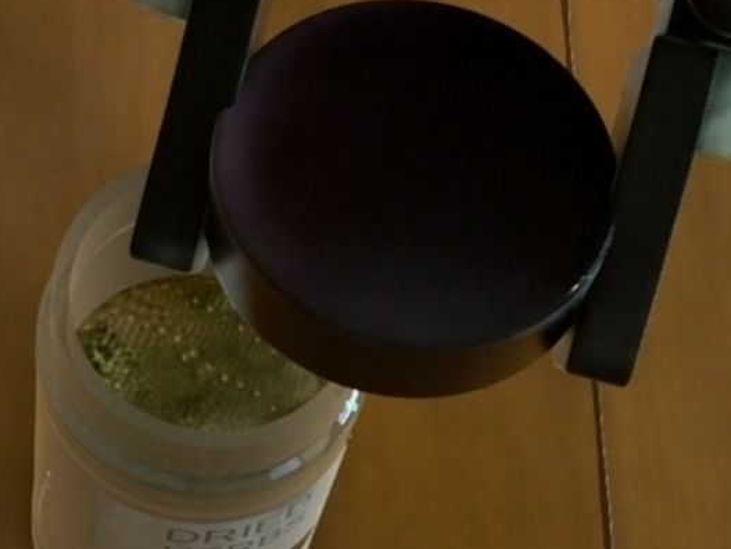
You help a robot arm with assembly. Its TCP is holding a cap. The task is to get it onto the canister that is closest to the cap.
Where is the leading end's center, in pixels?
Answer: (401, 223)
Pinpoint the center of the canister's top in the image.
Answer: (214, 296)
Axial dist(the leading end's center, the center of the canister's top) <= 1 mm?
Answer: No
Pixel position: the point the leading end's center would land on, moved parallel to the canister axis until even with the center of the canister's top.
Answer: (372, 304)
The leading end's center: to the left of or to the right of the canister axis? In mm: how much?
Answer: 18.4 mm right
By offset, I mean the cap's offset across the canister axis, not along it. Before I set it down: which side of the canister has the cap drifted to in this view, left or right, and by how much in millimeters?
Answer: Right, 18.4 millimeters
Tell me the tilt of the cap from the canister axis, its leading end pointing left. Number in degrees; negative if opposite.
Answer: -2
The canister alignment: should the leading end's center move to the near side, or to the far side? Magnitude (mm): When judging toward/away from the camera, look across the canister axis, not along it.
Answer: 4.6 mm to the near side
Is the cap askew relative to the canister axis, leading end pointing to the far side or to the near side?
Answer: Near side
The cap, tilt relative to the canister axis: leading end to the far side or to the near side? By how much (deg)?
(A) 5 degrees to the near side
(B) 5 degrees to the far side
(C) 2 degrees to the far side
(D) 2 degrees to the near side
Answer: A
